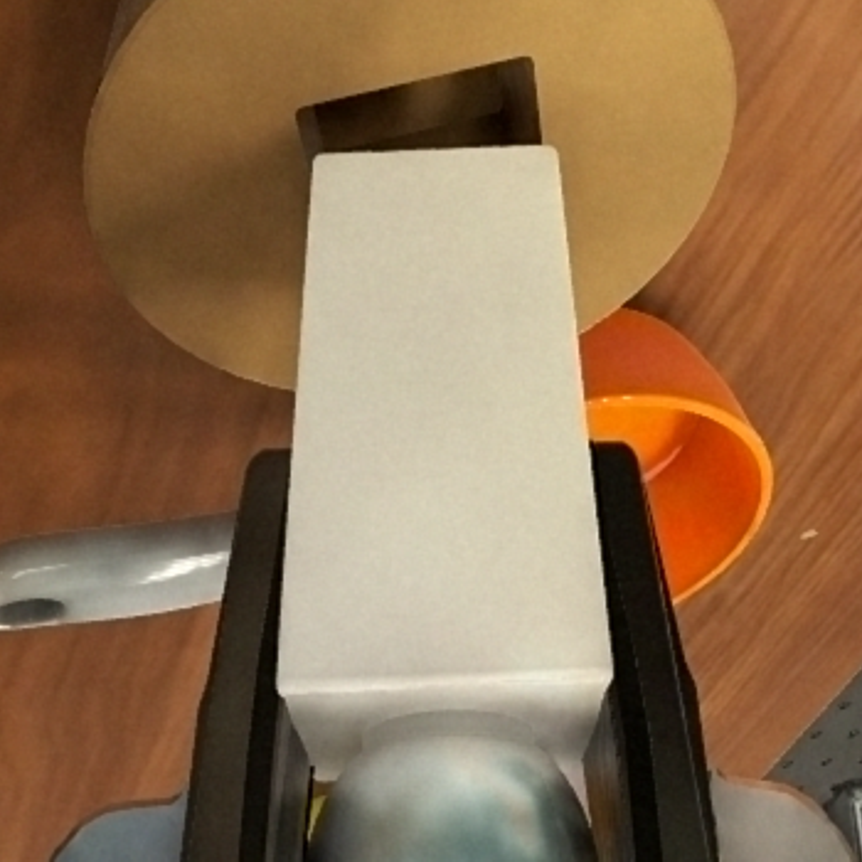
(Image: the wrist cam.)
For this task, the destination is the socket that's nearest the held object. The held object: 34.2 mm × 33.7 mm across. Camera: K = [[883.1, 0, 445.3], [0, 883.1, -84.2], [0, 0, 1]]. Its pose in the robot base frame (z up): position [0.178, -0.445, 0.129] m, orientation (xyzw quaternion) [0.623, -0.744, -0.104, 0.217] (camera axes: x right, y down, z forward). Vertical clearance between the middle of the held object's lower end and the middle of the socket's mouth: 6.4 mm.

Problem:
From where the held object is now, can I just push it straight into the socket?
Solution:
No. Tilt the held object's back end 11° right and 7° closer to the camera, pivoting on its leading end. Turn it 5° counterclockwise, as seen from its back end. Shift the held object 0.8 mm right and 3.8 mm closer to the camera. Then push it straight in.
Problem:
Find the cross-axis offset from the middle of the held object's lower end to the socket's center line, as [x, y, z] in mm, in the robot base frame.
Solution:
[3.9, -0.6, 0.0]
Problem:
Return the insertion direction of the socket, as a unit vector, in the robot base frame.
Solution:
[0.00, 0.00, -1.00]
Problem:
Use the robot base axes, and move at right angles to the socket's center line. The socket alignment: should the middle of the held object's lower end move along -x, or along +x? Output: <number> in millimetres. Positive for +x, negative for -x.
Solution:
+3.9
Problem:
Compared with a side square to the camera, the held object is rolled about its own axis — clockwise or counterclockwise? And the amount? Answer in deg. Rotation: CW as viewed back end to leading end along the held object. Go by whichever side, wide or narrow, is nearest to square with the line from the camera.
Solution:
1° counterclockwise
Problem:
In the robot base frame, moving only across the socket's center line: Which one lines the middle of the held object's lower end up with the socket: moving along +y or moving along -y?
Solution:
-y
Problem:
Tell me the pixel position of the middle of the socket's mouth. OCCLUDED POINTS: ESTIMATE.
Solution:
[431, 174]
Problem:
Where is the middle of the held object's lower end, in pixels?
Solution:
[439, 224]
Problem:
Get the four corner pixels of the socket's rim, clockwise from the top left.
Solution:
[293, 108], [532, 53], [551, 230], [339, 284]
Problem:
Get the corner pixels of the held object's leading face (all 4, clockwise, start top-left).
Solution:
[312, 150], [557, 141], [548, 287], [337, 295]
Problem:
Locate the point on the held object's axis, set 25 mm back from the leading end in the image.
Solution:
[442, 394]
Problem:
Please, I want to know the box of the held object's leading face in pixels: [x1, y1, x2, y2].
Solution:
[312, 141, 557, 295]
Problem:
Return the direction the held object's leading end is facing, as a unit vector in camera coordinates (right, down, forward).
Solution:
[-0.02, -0.56, 0.83]
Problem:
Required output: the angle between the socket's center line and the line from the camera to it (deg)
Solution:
43
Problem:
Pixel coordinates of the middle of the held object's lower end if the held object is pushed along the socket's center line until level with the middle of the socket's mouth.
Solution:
[431, 193]
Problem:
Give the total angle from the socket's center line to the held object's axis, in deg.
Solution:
13
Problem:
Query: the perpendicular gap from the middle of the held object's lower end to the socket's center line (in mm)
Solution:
3.9
